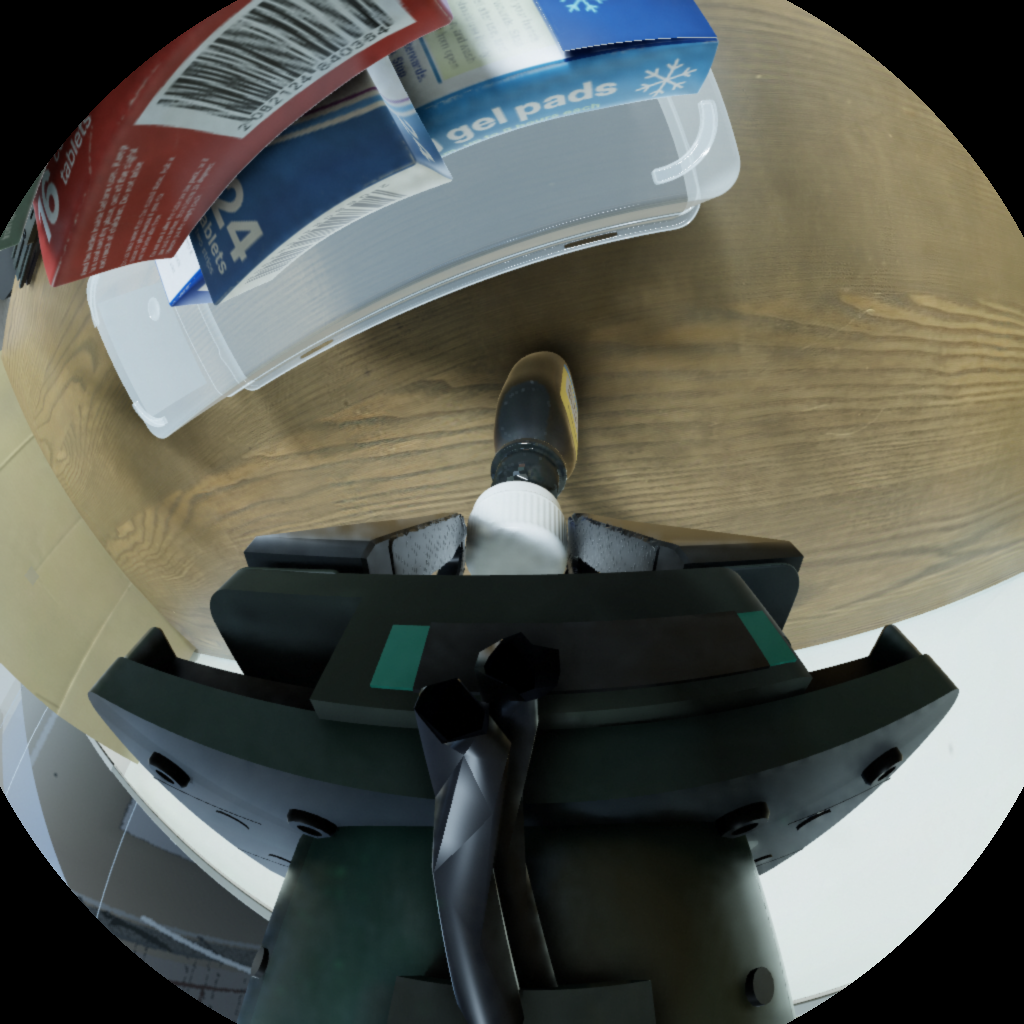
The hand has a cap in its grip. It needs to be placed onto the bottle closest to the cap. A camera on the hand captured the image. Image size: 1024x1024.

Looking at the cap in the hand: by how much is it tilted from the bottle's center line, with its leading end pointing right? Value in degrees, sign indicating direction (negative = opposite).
-7
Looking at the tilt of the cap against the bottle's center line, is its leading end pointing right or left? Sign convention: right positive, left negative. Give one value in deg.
-7
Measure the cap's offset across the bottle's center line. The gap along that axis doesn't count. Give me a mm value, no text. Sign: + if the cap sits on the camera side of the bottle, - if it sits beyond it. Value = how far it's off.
2
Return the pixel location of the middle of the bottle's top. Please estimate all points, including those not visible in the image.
(522, 498)
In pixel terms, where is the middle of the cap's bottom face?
(517, 517)
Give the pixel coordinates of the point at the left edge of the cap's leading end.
(472, 510)
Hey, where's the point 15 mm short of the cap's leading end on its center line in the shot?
(516, 549)
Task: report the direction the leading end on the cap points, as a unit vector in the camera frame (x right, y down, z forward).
[0.03, -0.62, 0.78]
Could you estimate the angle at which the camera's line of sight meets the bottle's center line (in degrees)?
37
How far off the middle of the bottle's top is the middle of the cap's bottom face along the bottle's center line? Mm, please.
13 mm
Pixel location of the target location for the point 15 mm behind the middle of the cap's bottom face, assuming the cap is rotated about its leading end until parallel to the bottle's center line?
(509, 549)
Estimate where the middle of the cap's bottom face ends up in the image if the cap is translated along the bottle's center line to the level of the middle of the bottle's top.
(522, 493)
